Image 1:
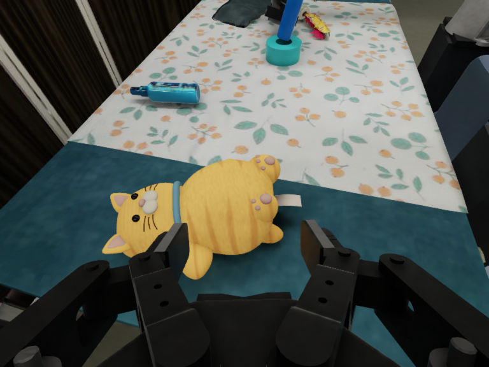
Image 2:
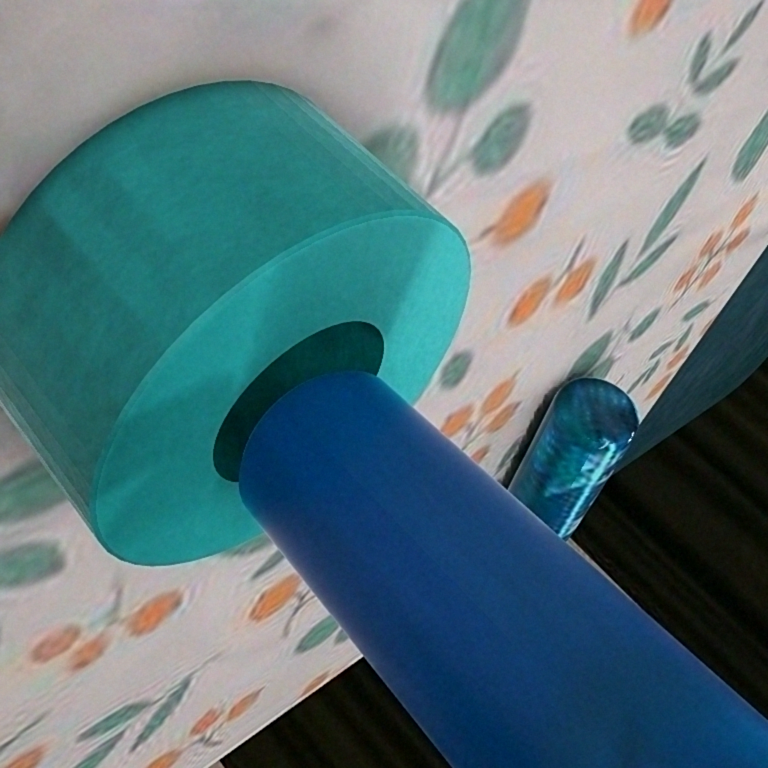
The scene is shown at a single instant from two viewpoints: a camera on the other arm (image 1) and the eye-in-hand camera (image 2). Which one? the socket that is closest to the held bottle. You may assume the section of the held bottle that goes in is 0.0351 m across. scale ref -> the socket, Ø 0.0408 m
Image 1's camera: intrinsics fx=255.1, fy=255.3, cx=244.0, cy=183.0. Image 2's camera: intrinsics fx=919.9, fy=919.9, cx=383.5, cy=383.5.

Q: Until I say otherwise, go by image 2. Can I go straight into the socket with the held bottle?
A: No. Tilt the held bottle's tail end 16° away from the camera, pivoting on its leading end. Move the held bottle 3.2 mm right. Then slide it straight in.
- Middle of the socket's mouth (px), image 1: (283, 41)
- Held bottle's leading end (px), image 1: (283, 38)
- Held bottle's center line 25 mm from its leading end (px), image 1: (286, 26)
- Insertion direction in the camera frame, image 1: [0.03, 0.62, 0.78]
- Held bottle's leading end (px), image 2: (314, 442)
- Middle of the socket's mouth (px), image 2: (302, 404)
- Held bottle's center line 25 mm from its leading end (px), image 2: (391, 524)
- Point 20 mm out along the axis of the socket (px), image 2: (368, 477)
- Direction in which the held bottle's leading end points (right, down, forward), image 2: [-0.58, -0.52, 0.63]
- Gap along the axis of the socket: 7.1 mm
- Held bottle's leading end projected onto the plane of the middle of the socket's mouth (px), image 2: (291, 417)
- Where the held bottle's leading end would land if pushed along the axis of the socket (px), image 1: (282, 41)
